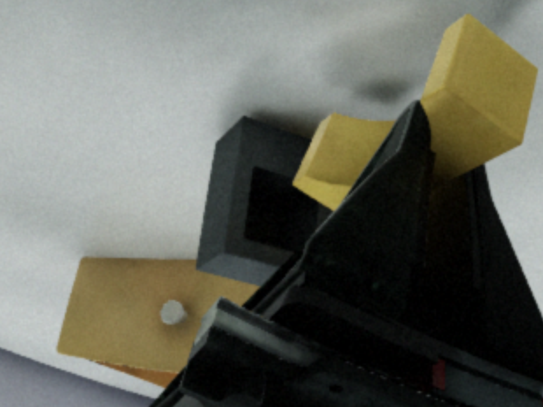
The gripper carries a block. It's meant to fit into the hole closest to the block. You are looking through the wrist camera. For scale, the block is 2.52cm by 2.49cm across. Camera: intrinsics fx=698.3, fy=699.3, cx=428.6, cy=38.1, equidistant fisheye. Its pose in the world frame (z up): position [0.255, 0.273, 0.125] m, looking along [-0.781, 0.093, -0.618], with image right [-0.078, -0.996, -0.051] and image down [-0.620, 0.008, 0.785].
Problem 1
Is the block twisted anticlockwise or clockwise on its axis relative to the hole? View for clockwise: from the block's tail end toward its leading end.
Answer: clockwise
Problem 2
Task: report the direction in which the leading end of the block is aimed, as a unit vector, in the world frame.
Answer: [-0.75, 0.66, -0.04]
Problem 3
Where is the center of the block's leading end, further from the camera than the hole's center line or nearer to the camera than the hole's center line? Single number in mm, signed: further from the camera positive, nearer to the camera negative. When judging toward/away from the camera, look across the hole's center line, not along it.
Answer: 9
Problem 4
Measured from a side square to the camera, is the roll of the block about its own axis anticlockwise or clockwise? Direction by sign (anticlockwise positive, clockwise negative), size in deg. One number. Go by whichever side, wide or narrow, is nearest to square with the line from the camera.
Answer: 31
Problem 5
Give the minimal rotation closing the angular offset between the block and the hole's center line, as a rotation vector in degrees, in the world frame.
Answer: [1, 2, -1]
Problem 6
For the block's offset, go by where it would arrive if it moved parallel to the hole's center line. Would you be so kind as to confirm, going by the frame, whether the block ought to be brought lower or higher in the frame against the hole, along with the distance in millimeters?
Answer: Lower, 1 mm
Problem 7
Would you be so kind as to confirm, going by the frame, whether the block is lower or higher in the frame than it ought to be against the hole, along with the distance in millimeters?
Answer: Higher, 1 mm
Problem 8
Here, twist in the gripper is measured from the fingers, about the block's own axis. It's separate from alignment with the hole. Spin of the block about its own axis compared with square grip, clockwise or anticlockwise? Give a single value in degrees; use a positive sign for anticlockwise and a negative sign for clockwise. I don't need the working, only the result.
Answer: -2
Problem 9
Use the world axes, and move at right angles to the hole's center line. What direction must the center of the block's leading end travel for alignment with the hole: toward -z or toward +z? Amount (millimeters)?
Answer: +z, 7 mm
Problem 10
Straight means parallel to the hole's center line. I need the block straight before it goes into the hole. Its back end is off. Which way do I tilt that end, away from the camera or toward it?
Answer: Away from the camera.
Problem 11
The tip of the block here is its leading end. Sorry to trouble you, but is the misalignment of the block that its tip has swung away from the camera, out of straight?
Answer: Yes
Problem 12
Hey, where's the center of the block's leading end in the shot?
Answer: (337, 173)
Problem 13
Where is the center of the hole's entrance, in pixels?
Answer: (283, 211)
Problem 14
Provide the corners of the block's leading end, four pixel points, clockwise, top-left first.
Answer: (319, 121), (380, 162), (356, 226), (290, 184)
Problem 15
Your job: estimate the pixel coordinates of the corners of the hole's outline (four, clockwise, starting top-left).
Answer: (253, 165), (320, 186), (314, 257), (243, 238)
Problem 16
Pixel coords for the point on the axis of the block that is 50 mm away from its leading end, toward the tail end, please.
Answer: (432, 115)
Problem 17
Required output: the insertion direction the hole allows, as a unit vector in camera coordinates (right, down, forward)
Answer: [-0.60, 0.47, 0.65]
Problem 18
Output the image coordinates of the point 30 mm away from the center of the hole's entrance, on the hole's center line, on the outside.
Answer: (327, 183)
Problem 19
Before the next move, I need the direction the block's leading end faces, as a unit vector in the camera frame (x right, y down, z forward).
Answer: [-0.59, 0.44, 0.67]
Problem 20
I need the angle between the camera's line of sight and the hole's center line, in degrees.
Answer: 32°
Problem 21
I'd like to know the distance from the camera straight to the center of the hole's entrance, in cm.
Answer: 23.9 cm
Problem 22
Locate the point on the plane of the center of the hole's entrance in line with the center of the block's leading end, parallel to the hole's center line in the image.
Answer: (299, 197)
